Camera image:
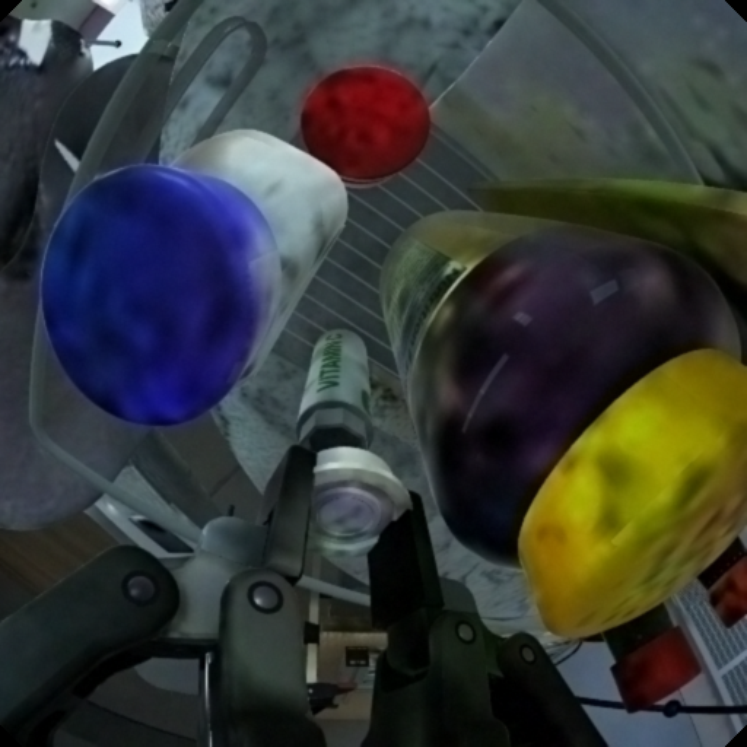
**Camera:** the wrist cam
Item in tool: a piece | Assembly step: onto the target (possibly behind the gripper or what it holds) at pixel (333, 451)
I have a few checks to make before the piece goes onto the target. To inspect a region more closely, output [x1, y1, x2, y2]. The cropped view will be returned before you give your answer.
[230, 360, 430, 560]
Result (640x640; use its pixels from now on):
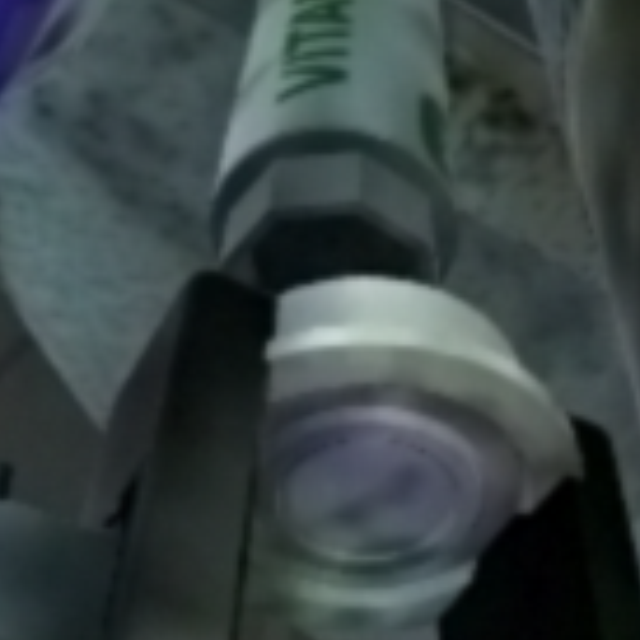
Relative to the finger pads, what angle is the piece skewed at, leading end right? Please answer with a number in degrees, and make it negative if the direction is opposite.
0
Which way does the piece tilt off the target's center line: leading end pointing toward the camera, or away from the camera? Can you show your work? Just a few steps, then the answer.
If it were straight, the piece would be seen about 45° from end-on
It's seen about 41° from end-on
Its tail end leans 45 - 41 = 4° toward the camera, so its leading end points away from the camera
Answer: Away
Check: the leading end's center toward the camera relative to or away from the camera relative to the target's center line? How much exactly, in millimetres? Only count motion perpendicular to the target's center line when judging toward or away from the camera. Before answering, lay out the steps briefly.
Leading end at [363, 402], target at [330, 291]
Gap along the axis ≈ 19.2 mm
Pushed straight on, it lands at [365, 270]
Its miss has a component of 22.2 px toward the camera
Scale that way ≈ 7.45 px/mm
Offset = 22.2 / 7.45 = 3.0 mm
Answer: Toward, 3.0 mm
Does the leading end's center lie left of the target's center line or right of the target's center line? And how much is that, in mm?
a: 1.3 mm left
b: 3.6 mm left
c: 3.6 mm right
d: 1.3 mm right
c
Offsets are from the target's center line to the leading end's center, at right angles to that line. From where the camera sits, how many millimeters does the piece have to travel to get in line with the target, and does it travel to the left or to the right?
3.6 mm, to the left
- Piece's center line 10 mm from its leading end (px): [367, 481]
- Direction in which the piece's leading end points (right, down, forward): [-0.09, -0.39, 0.91]
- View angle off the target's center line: 40°
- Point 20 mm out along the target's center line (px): [323, 429]
